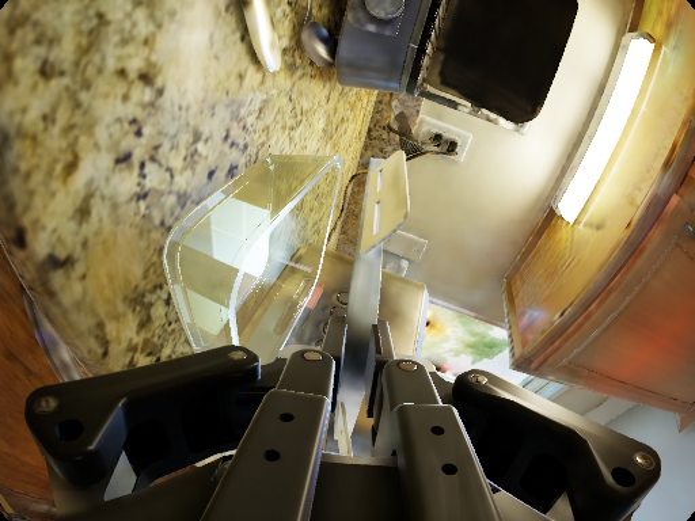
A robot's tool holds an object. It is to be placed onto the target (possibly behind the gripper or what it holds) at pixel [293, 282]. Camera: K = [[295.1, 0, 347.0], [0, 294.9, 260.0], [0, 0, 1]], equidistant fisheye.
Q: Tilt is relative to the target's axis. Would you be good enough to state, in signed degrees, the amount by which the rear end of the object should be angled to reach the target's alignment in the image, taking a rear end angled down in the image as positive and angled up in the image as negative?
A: +13.3°

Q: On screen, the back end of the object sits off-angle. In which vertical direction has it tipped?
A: Up

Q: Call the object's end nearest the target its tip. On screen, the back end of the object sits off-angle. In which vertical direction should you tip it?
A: Down
